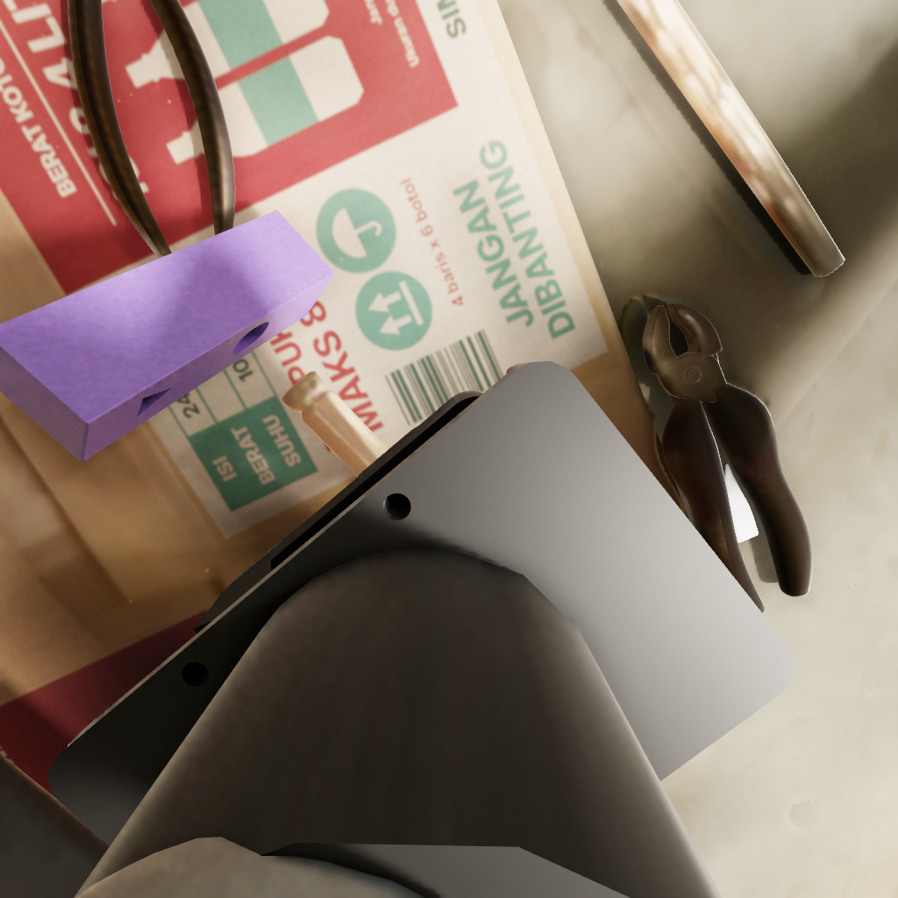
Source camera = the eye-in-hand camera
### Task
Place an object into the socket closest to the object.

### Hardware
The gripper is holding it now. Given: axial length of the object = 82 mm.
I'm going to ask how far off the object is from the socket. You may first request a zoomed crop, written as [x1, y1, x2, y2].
[180, 280, 400, 500]
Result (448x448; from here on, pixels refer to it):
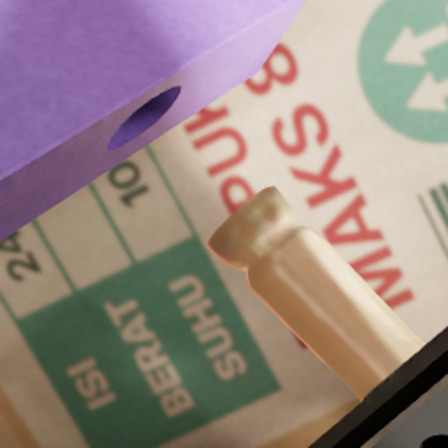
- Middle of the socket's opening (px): (144, 118)
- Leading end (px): (238, 213)
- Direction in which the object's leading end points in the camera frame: [-0.67, -0.72, -0.20]
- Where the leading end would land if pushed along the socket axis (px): (141, 115)
